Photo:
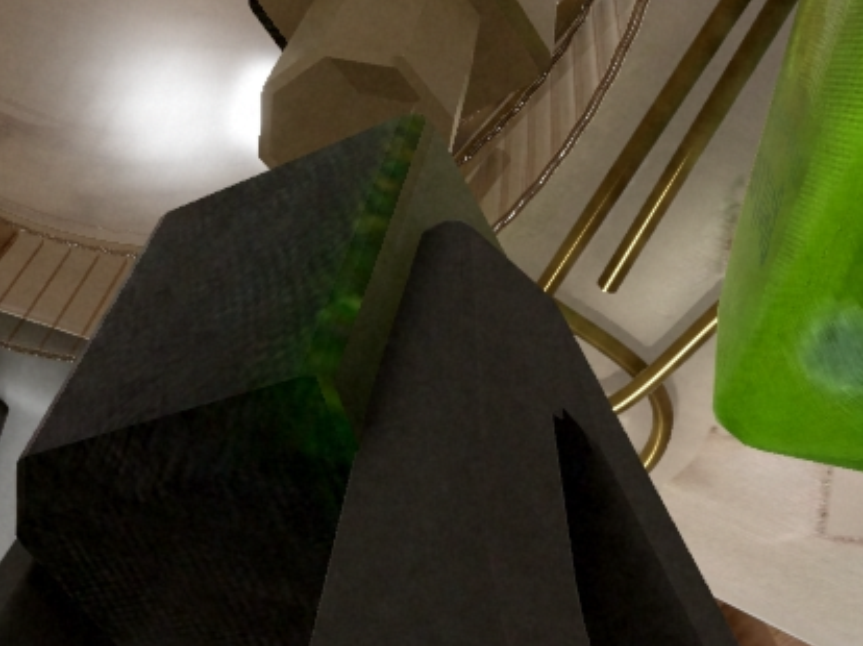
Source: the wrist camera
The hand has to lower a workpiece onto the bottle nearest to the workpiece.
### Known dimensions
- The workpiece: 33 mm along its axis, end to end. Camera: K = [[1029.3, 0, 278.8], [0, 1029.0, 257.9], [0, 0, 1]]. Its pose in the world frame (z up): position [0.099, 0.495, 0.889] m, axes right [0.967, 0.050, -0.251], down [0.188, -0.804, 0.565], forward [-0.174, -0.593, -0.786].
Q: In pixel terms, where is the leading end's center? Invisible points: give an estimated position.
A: (365, 304)
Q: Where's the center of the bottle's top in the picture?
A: (352, 138)
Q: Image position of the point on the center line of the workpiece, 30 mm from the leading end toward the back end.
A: (284, 578)
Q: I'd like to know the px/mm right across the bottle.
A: 8.8
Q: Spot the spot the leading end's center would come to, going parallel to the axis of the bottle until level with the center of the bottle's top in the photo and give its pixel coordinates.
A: (413, 147)
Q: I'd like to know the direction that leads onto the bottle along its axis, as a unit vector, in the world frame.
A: [0.00, 0.00, -1.00]
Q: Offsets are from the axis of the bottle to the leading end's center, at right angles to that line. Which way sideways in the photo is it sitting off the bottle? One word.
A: right
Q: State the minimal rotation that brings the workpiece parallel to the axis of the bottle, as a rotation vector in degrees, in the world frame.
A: [-1, 0, 0]
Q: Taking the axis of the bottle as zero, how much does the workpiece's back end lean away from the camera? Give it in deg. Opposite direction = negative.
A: 1
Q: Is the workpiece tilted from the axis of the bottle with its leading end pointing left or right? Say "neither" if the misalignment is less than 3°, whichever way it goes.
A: neither
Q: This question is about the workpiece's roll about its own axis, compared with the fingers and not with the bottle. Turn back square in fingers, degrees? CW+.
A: -8°
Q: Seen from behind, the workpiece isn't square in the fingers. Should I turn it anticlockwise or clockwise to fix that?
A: anticlockwise
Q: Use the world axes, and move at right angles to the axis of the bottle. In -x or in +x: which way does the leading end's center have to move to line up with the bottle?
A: -x
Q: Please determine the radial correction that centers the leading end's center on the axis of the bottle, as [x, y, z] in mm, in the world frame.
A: [-7.0, -0.3, 0.0]
